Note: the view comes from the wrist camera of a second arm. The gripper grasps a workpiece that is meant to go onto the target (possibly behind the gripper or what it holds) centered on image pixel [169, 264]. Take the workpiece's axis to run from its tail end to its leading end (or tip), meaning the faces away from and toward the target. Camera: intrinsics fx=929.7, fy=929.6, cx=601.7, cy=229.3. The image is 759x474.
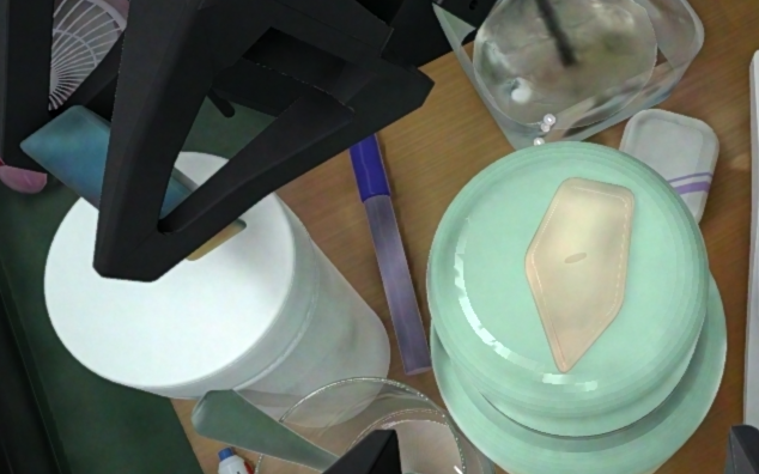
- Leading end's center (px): (167, 202)
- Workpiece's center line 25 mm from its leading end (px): (105, 170)
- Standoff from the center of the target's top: 33 mm
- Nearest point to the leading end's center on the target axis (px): (115, 231)
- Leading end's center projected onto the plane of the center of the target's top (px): (214, 238)
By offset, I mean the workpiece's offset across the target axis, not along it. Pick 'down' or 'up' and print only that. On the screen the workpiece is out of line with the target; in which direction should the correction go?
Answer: down
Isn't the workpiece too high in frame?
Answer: Yes
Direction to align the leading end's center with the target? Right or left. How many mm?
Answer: Left, 12 mm
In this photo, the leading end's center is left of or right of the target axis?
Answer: Right
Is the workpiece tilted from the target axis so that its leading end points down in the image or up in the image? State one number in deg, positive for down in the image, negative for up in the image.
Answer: -1
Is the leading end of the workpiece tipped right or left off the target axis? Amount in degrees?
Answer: Right, 9°
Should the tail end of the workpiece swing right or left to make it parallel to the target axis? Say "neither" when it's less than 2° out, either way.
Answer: Right
